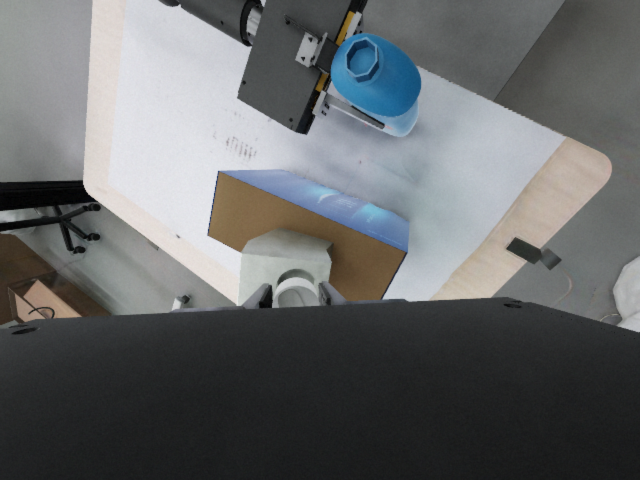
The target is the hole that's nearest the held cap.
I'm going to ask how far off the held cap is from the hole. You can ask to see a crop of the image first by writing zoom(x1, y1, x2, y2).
zoom(230, 240, 350, 360)
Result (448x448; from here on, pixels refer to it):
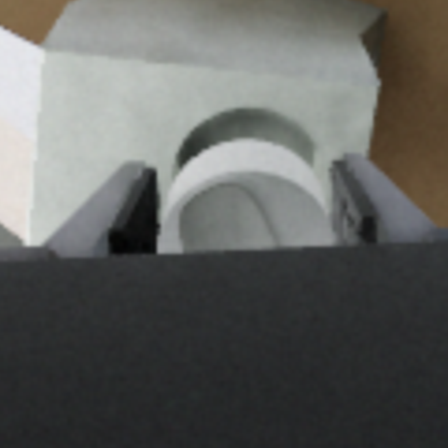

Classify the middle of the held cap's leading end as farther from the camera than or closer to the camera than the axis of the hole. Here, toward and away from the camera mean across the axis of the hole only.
Closer

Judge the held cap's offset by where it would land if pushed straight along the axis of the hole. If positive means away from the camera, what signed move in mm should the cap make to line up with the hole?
+7.2 mm

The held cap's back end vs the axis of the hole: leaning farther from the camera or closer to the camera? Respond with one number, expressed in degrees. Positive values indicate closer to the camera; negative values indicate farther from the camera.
2

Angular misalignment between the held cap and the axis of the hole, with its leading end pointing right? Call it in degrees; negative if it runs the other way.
1

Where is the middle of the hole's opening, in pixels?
(247, 177)

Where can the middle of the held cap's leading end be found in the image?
(246, 214)

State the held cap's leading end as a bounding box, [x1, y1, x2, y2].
[165, 139, 325, 285]

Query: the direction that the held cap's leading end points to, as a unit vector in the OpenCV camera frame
[-0.10, -0.23, 0.97]

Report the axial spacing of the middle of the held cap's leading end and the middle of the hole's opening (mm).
30.1

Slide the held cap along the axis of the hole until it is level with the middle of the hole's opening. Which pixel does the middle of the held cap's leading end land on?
(243, 148)

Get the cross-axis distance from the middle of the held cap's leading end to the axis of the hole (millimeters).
7.2
